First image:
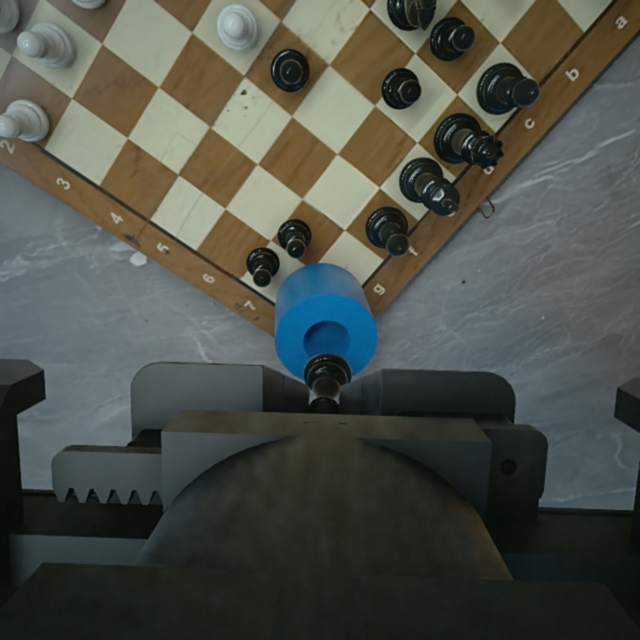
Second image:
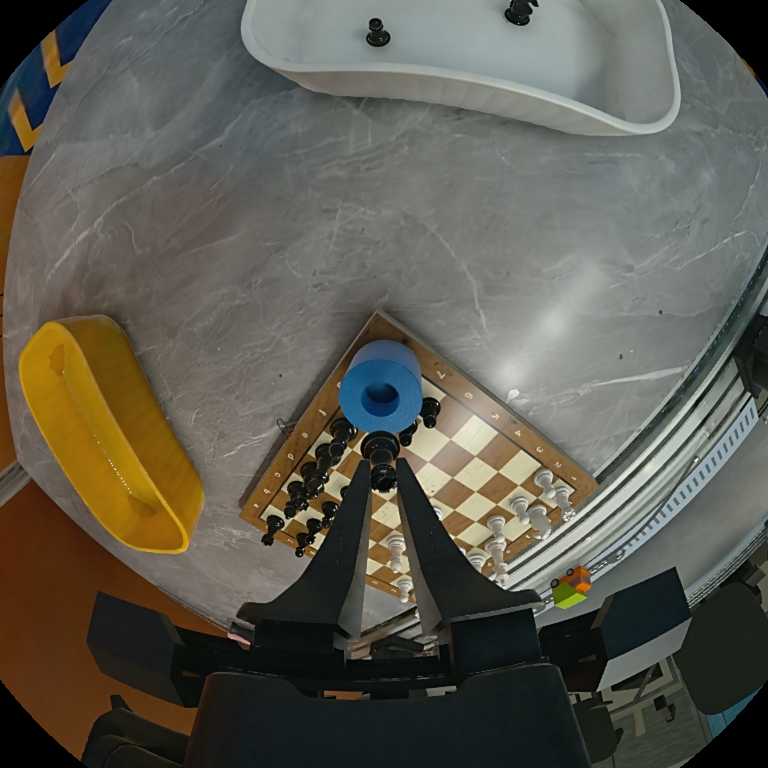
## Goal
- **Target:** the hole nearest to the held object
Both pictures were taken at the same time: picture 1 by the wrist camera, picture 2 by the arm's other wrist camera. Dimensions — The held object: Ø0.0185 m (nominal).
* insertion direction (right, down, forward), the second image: [0.08, -0.40, 0.92]
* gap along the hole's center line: 3.56 cm
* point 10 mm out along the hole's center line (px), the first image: (328, 353)
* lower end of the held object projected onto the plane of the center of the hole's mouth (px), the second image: (385, 410)
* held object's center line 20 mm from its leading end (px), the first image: (324, 405)
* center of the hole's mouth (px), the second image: (380, 399)
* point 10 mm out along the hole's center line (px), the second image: (378, 408)
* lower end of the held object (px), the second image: (380, 446)
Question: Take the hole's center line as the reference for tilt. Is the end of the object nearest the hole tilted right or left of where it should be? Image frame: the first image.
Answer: right
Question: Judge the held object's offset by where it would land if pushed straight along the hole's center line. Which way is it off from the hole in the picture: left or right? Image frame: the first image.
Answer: Left
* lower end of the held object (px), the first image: (327, 372)
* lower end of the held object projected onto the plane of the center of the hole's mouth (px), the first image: (320, 328)
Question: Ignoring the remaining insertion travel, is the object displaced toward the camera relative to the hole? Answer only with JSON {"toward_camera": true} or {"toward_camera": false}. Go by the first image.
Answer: {"toward_camera": true}
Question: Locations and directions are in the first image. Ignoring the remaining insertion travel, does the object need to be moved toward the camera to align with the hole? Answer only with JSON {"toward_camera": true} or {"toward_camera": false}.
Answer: {"toward_camera": false}
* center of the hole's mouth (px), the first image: (326, 341)
